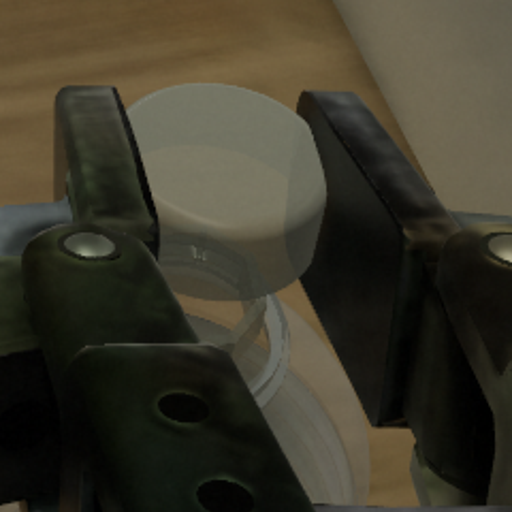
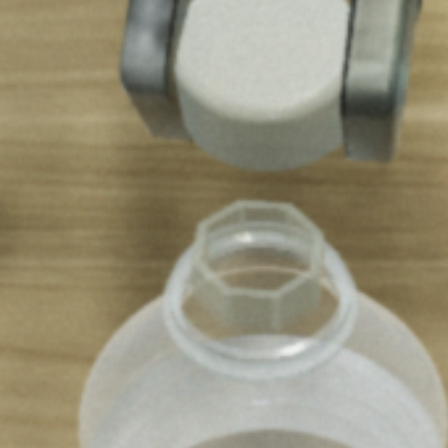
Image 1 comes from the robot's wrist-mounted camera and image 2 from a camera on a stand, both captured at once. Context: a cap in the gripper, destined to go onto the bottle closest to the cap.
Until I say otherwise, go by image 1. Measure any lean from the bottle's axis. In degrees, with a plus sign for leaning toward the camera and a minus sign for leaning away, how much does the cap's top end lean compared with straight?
-9°

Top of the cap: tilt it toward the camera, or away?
Toward

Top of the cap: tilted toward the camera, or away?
Away

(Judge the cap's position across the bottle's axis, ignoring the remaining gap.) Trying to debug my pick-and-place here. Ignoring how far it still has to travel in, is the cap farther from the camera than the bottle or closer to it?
Closer

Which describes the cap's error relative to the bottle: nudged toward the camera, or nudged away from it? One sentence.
It's nudged toward the camera.

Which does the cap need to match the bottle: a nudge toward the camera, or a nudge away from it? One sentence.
It needs a nudge away from the camera.
